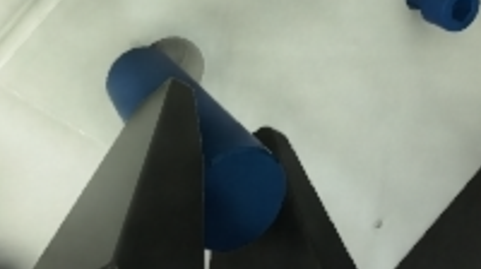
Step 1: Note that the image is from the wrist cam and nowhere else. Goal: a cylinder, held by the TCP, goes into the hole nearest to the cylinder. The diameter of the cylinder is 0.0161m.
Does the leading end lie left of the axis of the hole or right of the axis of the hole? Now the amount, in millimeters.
Left, 8 mm

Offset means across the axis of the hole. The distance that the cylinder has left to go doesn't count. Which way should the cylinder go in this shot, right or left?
It should go right.

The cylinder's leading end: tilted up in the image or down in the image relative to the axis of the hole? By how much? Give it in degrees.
Down, 4°

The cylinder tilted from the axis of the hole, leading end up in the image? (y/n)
No

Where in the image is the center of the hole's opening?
[170, 70]

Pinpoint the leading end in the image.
[141, 79]

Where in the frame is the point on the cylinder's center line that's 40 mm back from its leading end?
[211, 168]

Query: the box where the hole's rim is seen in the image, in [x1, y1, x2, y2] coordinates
[135, 37, 204, 103]

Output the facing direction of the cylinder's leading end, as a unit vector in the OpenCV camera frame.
[-0.41, -0.23, 0.88]
